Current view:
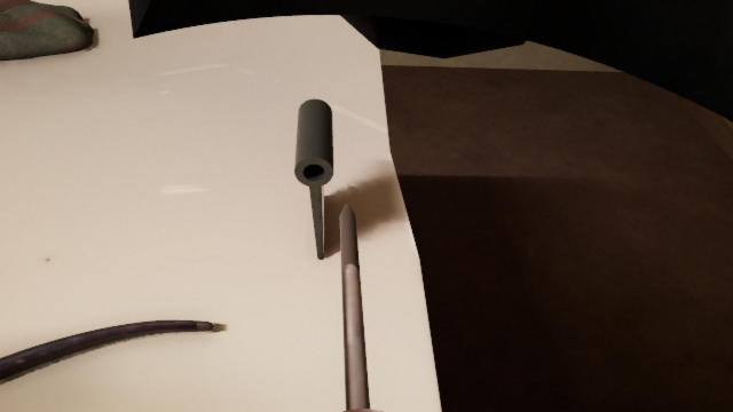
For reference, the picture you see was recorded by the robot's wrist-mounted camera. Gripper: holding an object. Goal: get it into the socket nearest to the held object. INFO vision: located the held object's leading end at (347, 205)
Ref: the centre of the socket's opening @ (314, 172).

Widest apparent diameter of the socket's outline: 22 px
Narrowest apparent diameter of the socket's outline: 17 px
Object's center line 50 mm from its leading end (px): (351, 292)
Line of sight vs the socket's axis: 40 degrees
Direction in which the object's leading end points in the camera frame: [-0.06, -0.59, 0.81]
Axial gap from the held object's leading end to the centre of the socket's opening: 29.3 mm
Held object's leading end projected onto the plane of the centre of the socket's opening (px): (344, 160)
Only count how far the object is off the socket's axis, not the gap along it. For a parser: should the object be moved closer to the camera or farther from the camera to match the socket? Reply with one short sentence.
It should be moved farther from the camera.
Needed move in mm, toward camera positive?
-7.0 mm
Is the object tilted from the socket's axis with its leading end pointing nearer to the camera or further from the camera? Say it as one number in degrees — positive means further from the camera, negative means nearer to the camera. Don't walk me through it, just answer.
8
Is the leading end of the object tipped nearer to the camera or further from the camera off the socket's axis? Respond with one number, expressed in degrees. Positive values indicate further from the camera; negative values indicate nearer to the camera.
8
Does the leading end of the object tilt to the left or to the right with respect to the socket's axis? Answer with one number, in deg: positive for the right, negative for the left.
0
